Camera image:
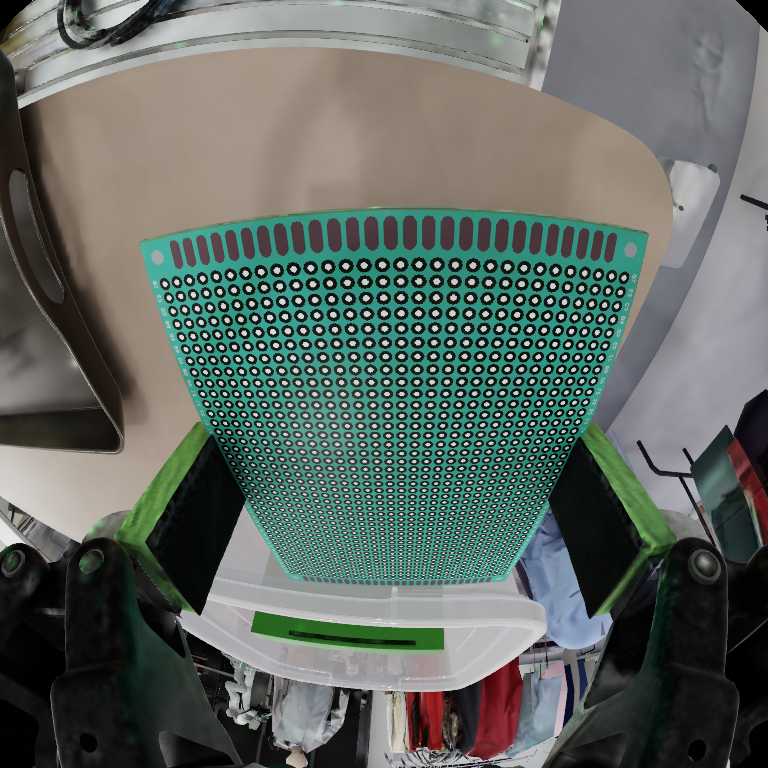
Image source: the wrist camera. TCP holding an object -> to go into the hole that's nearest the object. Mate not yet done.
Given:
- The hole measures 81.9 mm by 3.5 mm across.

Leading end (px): (397,584)
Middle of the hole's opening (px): (350,639)
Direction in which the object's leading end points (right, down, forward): [0.03, 0.80, 0.60]
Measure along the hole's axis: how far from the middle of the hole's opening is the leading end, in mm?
Hard to tell when looking along the axis: about 94 to 119 mm. A side view would help.
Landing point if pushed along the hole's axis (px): (394,644)
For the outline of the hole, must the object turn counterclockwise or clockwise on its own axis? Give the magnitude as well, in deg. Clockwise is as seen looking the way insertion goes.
Clockwise, 1°
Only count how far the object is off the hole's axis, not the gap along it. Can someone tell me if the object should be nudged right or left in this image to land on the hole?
It should be nudged left.
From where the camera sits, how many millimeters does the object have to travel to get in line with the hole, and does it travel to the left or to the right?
28 mm, to the left
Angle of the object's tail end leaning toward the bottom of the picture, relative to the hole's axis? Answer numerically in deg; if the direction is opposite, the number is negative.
0
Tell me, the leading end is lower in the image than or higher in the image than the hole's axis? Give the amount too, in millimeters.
Lower, 3 mm
